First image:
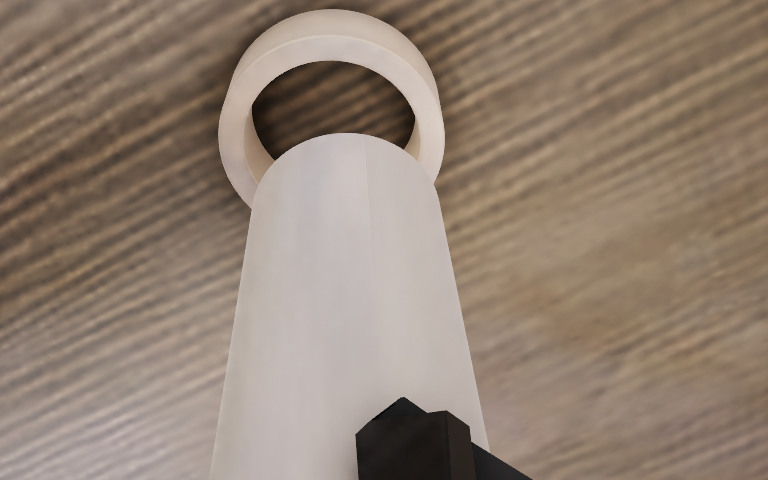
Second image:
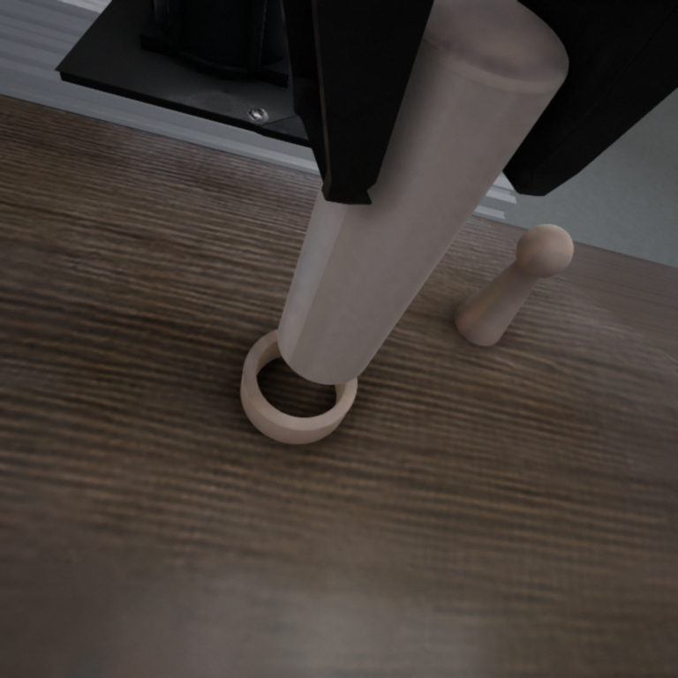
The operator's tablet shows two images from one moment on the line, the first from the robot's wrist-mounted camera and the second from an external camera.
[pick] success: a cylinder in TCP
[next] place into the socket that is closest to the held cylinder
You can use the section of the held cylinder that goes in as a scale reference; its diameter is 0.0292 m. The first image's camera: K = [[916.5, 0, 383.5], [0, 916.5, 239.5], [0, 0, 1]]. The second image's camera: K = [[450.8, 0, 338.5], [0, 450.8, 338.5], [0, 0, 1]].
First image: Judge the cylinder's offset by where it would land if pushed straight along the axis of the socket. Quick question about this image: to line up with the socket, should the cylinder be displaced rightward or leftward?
It should be displaced leftward.
